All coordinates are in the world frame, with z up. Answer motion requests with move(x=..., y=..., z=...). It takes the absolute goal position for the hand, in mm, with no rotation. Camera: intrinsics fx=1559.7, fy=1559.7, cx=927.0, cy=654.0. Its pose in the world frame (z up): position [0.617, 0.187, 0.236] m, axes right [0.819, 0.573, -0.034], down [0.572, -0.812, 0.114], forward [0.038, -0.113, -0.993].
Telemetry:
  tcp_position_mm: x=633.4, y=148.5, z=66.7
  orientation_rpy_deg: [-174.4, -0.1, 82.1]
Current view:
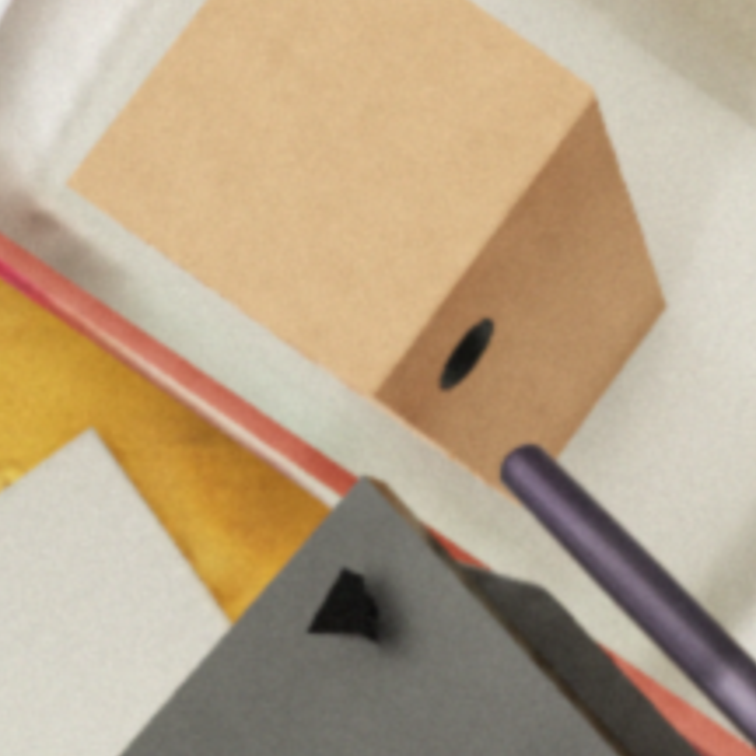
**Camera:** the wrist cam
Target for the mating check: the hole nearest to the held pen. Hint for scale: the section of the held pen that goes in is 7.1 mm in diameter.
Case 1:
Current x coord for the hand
633.4 mm
